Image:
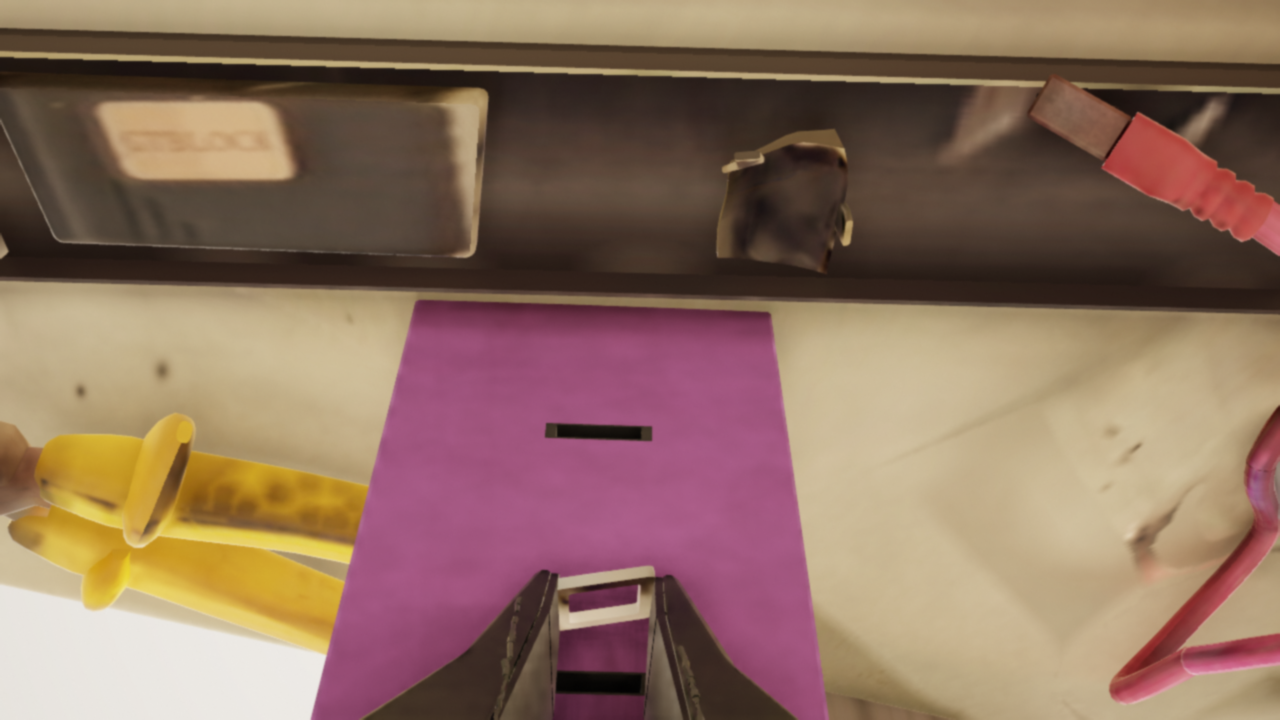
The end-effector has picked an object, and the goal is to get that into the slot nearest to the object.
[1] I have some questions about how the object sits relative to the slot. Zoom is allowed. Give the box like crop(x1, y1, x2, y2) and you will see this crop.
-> crop(460, 460, 720, 720)
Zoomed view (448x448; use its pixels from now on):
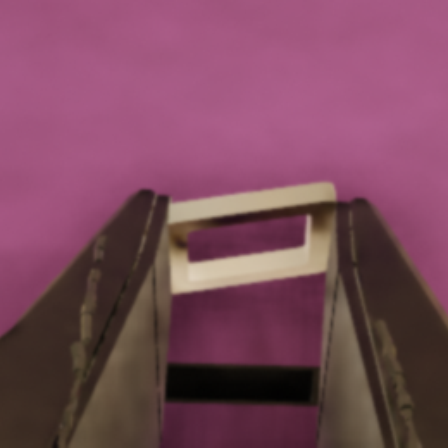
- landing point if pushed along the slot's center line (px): (244, 326)
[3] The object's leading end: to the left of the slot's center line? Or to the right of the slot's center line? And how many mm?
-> right, 2 mm
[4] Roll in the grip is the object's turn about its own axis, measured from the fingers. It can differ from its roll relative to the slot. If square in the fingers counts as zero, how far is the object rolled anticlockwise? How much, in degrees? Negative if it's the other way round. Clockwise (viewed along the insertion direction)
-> 13
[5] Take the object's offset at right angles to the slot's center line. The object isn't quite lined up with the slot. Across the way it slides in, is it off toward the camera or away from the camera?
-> away
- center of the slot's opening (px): (221, 383)
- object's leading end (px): (246, 274)
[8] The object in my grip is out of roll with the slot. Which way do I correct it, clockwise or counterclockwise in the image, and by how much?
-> Clockwise, by 11°.
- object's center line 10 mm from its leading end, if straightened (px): (249, 198)
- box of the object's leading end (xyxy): [162, 253, 330, 295]
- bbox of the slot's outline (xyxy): [128, 365, 313, 402]
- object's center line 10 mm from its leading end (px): (249, 221)
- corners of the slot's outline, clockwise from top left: (131, 365), (313, 370), (313, 402), (128, 397)
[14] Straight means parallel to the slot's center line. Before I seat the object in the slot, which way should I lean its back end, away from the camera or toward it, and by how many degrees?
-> Away from the camera, by 12 degrees.
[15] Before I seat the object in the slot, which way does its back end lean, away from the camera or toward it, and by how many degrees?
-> Toward the camera, by 12 degrees.
